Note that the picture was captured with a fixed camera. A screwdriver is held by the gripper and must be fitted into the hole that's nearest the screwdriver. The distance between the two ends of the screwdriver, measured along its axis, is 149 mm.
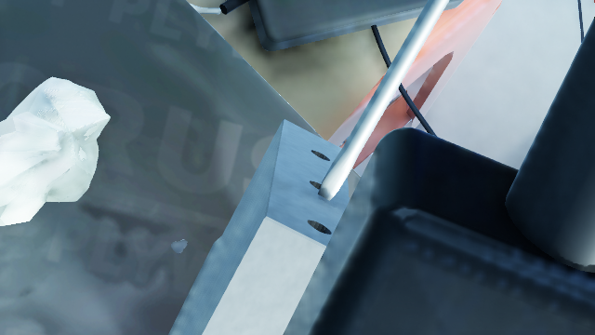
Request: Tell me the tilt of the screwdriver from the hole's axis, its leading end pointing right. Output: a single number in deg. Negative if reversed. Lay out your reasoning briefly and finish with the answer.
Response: Leading end at x=323, y=197
30 mm back along its center line: x=386, y=89
If it were straight, that would be at x=383, y=88
The difference has a component of 3.0 px right
At about 4.31 px/mm, that's 3.0 / 4.31 = 0.7 mm
Its rear end leans asin(0.7 / 30) = 1° that way, so its leading end points left
Answer: -1
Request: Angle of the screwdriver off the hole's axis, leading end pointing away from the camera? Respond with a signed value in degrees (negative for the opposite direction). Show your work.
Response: If it were straight, the screwdriver would be seen about 75° from end-on
It's seen about 75° from end-on
Its rear end leans 75 - 75 = 0°
Answer: 0
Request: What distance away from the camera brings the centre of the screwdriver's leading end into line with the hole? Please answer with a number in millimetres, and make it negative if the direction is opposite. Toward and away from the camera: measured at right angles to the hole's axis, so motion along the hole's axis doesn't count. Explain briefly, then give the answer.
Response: Leading end at x=323, y=197, hole at x=320, y=187
Gap along the axis ≈ 0.7 mm
Pushed straight in, it lands at x=322, y=199
Its miss has a component of 10.0 px toward the camera
Scale that way ≈ 1.08 px/mm
Offset = 10.0 / 1.08 = 9.3 mm
Answer: 9.3
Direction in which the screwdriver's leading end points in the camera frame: [-0.48, 0.84, 0.24]
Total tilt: 1°
